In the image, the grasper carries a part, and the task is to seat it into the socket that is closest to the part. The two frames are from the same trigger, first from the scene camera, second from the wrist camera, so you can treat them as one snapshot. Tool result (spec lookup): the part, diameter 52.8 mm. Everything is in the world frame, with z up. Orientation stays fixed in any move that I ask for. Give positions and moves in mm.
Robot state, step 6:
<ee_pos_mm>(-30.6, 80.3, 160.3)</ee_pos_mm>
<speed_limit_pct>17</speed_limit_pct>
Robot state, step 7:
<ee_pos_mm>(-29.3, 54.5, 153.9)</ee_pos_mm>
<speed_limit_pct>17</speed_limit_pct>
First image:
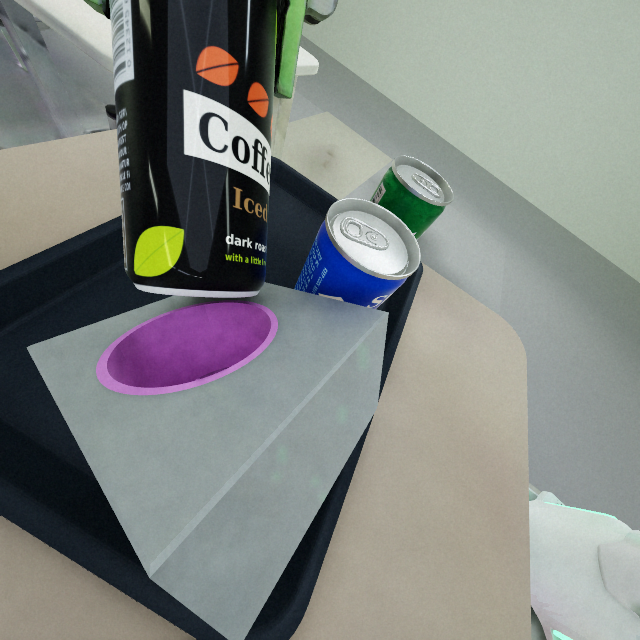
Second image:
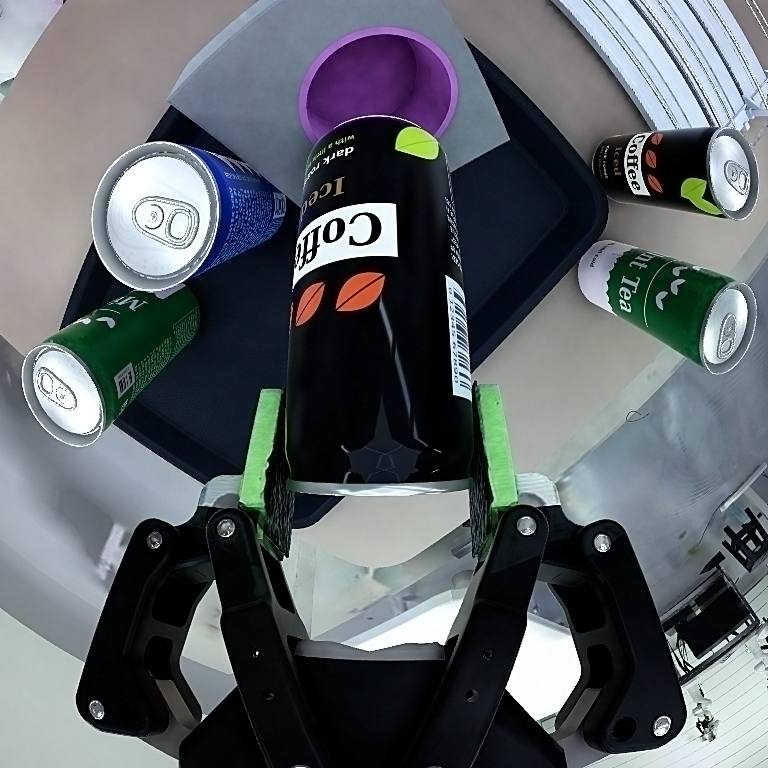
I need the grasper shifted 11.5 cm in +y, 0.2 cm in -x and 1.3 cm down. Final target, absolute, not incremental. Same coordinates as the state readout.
(-31.3, 169.5, 140.9)
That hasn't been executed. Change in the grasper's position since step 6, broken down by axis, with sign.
(1.3, -25.8, -6.4)
